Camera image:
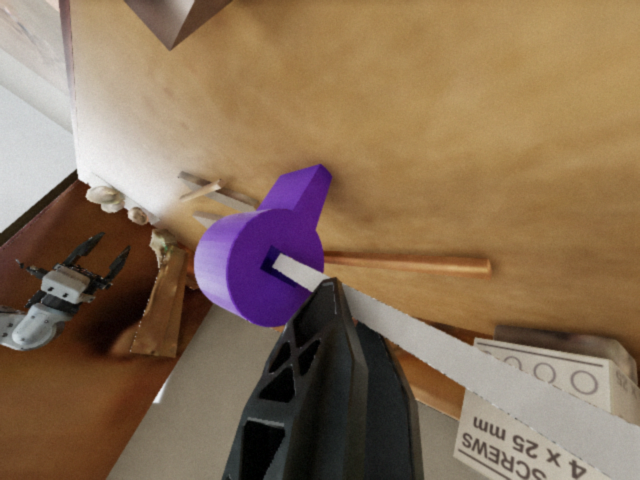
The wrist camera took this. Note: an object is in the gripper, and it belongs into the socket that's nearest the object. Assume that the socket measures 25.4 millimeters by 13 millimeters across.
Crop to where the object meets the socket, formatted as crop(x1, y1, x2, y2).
crop(230, 160, 480, 410)
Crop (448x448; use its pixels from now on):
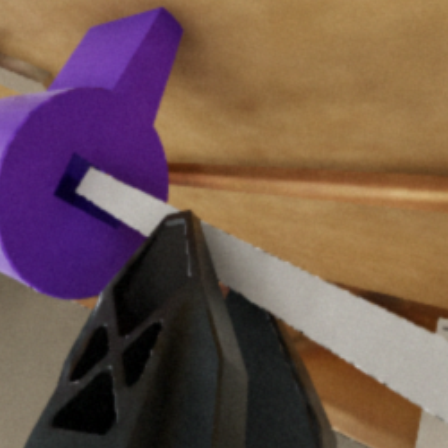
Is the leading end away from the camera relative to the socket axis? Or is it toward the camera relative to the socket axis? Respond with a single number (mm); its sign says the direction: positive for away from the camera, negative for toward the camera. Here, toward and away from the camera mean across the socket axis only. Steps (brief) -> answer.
Leading end at (108, 194), socket at (96, 192)
Gap along the axis ≈ 5.1 mm
Pushed straight in, it lands at (97, 192)
Its miss has a component of 0.9 px away from the camera
Scale that way ≈ 2.78 px/mm
Offset = 0.9 / 2.78 = 0.3 mm
Final answer: 0.3
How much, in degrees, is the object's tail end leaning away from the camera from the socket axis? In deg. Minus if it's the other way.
-6
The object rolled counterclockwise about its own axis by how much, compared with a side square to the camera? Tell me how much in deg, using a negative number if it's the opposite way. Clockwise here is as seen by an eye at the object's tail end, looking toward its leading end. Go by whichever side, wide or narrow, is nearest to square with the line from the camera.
-2
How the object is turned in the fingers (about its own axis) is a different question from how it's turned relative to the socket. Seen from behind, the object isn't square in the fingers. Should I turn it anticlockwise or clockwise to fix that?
clockwise
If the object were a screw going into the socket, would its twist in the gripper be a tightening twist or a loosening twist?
It would be a loosening twist of 7 degrees.
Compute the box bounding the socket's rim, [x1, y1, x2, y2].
[53, 151, 133, 229]
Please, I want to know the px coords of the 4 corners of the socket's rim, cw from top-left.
(73, 151), (133, 190), (117, 229), (53, 194)
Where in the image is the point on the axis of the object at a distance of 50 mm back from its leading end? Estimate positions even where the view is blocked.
(236, 265)
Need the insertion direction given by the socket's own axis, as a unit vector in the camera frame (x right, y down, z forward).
[-0.70, -0.02, 0.71]
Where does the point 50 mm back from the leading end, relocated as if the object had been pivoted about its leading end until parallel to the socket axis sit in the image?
(262, 220)
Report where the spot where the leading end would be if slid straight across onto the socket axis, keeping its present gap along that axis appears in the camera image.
(107, 194)
